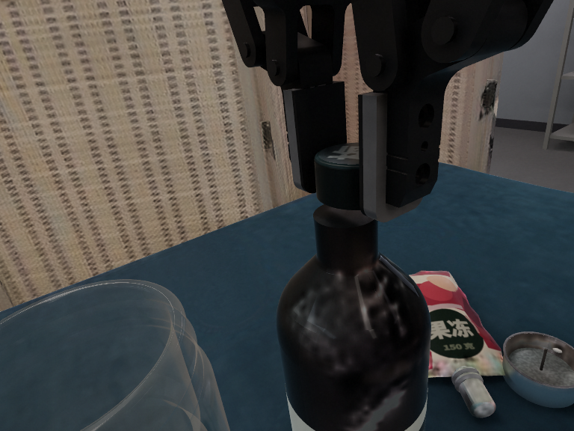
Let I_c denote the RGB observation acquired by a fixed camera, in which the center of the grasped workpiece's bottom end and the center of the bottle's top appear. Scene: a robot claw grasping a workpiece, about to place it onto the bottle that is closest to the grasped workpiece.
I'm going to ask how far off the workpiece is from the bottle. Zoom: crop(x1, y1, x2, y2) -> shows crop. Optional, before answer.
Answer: crop(280, 140, 430, 290)
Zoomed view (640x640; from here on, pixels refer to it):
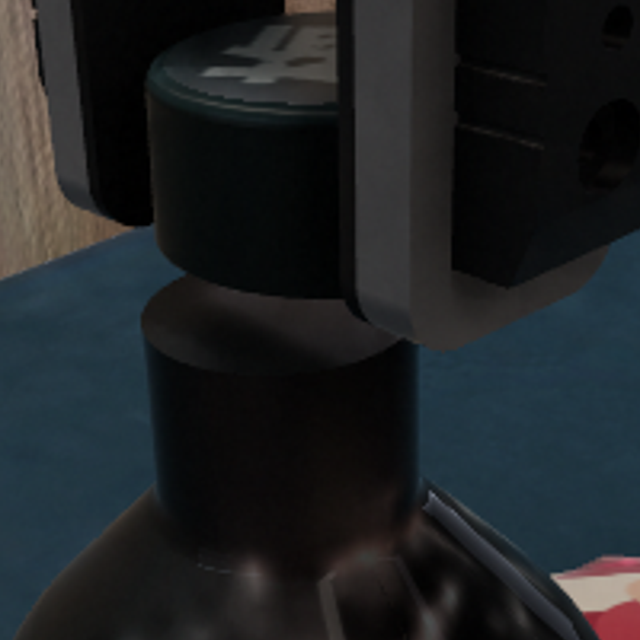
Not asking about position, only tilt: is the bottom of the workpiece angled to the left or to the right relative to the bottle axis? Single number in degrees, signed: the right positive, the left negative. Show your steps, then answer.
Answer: Bottom at [334, 227]
10 mm back along its center line: [332, 113]
If it were straight, that would be at [330, 114]
The difference has a component of 2.4 px to the right
At about 12.65 px/mm, that's 2.4 / 12.65 = 0.2 mm
Its top leans asin(0.2 / 10) = 1° that way, so its bottom points to the left
So: -1
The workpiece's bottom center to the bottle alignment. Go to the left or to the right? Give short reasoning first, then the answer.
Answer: Bottom at [334, 227], bottle at [277, 310]
Gap along the axis ≈ 8.6 mm
Pushed straight on, it lands at [337, 320]
Its miss has a component of 59.5 px to the right
Scale that way ≈ 11.73 px/mm
Offset = 59.5 / 11.73 = 5.1 mm
So: Left
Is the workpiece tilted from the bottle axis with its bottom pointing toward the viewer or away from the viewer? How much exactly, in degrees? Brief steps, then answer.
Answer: Bottom at [334, 227]
10 mm back along its center line: [332, 113]
If it were straight, that would be at [330, 114]
The difference has a component of 0.8 px away from the viewer
At about 4.03 px/mm, that's 0.8 / 4.03 = 0.2 mm
Its top leans asin(0.2 / 10) = 1° that way, so its bottom points toward the viewer
So: Toward, 1°
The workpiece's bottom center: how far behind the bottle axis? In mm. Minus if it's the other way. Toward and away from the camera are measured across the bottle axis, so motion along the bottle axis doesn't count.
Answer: -2.4
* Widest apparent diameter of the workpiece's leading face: 366 px
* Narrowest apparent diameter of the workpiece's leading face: 133 px
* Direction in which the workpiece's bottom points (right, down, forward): [0.09, 0.90, 0.42]
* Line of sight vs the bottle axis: 64°
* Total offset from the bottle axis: 5.6 mm
